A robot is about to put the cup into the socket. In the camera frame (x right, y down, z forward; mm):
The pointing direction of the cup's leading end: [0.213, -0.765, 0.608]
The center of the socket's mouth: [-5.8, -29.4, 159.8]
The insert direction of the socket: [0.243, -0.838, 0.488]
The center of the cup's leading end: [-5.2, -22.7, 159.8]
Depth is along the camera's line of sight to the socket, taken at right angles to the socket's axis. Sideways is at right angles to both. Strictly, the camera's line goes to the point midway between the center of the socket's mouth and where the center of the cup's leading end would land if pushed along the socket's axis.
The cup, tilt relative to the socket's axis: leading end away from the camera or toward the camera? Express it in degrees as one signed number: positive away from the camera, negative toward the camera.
8

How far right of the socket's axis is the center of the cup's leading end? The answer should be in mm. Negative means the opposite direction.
2.7

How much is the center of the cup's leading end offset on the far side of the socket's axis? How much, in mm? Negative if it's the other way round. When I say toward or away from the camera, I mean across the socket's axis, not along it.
2.8
